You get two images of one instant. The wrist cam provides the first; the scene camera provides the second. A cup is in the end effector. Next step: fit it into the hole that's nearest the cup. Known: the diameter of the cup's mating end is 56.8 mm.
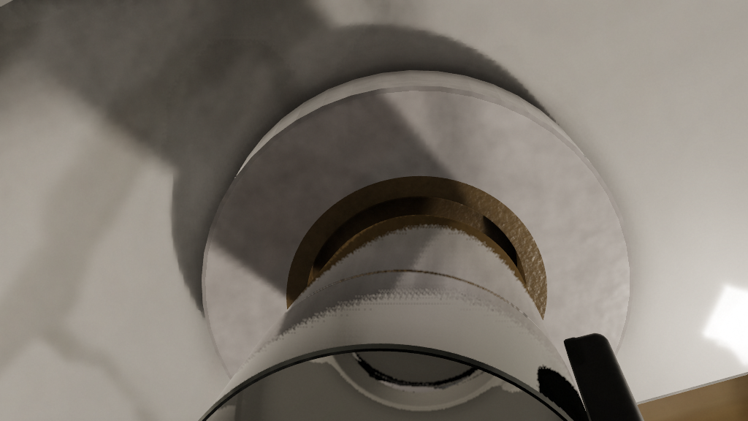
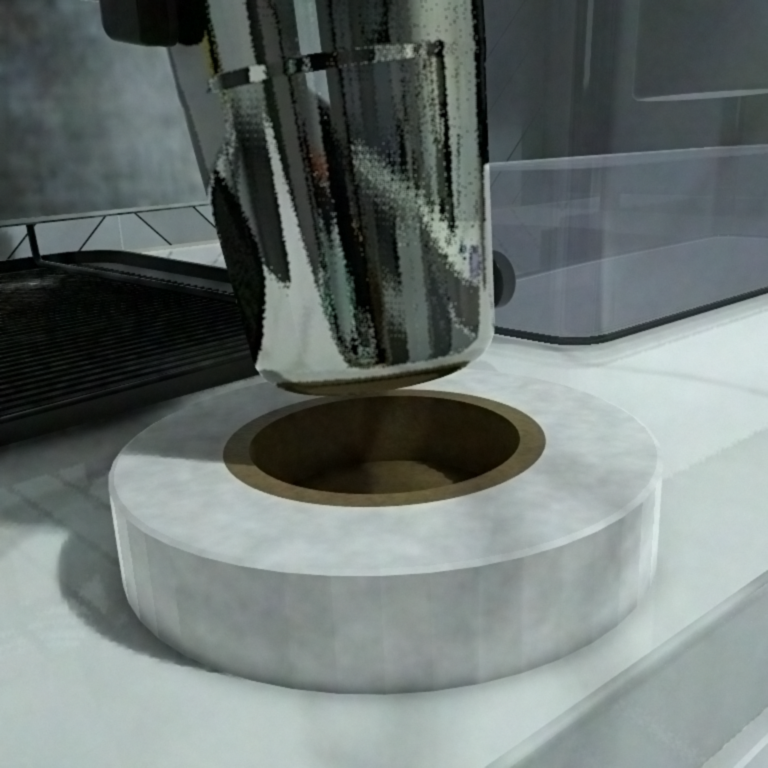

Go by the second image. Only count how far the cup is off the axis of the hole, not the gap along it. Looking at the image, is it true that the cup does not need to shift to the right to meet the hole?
No
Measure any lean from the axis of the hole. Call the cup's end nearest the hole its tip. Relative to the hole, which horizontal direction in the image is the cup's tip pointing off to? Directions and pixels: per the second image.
Right
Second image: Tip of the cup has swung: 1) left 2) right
2
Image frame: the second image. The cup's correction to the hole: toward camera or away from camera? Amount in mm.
Toward camera, 4.6 mm.
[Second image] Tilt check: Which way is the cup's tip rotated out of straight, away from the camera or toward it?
The tip is rotated 3° toward the camera.
